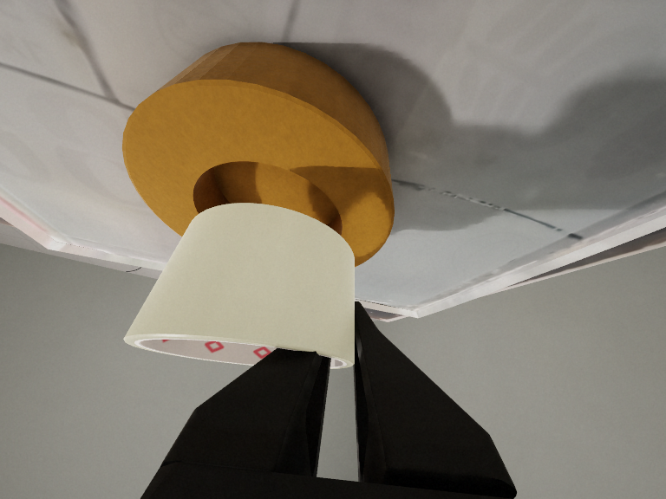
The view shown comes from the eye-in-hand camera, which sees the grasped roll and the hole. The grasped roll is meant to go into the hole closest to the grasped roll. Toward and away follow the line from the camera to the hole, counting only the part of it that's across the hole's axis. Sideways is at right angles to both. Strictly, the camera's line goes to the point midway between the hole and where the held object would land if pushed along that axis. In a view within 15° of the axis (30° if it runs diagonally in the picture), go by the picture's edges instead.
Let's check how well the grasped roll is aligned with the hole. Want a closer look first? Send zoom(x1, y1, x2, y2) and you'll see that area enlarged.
zoom(110, 120, 420, 430)
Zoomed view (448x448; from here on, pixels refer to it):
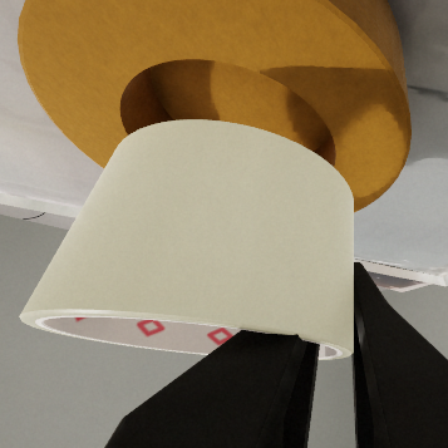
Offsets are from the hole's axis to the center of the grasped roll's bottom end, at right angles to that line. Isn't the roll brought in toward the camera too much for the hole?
Yes
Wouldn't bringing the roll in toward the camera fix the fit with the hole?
No
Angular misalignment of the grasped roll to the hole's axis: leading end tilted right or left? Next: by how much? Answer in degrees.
left, 1°
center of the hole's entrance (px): (233, 151)
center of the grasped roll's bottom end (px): (240, 202)
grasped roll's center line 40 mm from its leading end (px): (212, 315)
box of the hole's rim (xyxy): [120, 59, 335, 203]
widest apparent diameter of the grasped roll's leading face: 245 px
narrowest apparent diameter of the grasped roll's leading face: 119 px
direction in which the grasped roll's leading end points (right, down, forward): [0.06, -0.83, 0.55]
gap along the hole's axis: 24.8 mm
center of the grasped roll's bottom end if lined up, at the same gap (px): (218, 201)
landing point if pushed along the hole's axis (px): (253, 151)
